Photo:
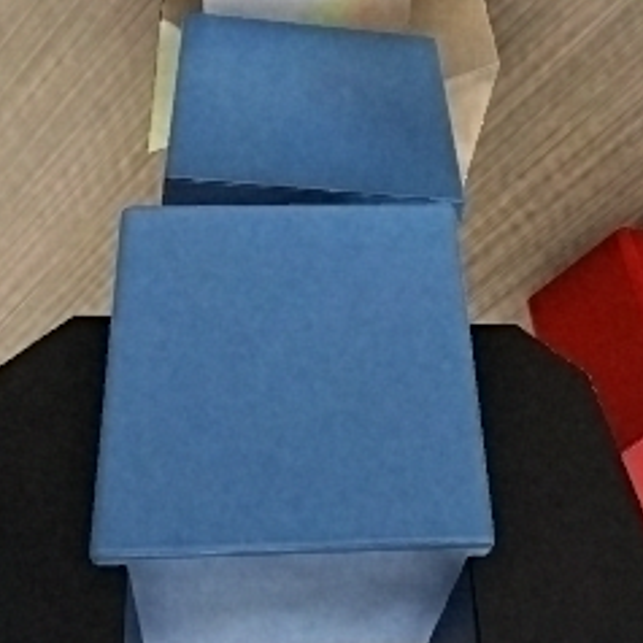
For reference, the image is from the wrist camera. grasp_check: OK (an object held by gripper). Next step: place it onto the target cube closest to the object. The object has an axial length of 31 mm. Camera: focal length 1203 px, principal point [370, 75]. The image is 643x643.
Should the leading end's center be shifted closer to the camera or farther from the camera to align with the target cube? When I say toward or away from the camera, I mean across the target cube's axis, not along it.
Farther

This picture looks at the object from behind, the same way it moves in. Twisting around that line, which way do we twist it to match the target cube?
Clockwise.

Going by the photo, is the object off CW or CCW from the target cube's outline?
It's off 6° CCW.

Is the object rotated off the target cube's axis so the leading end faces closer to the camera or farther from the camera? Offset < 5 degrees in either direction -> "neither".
Closer

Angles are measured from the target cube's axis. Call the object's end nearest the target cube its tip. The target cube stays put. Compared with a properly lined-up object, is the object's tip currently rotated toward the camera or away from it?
The tip is rotated 15° toward the camera.

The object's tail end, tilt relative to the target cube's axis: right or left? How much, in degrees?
Right, 1 degree

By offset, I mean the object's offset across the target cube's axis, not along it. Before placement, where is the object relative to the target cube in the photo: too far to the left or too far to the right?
It's too far to the left.

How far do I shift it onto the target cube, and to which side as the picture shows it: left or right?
1 mm to the right

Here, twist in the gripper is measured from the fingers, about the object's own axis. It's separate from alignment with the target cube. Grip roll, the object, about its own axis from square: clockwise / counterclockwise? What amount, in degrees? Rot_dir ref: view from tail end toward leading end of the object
Counterclockwise, 1 degree

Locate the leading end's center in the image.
[287, 283]

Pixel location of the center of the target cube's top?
[299, 294]

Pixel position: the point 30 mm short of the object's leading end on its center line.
[291, 599]

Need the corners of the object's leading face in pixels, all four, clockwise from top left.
[119, 202], [456, 200], [423, 349], [144, 354]

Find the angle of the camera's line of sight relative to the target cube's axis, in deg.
46 degrees

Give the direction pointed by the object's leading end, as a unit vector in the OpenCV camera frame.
[-0.05, -0.77, 0.64]

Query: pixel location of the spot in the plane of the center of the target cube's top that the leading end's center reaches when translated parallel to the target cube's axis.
[287, 247]
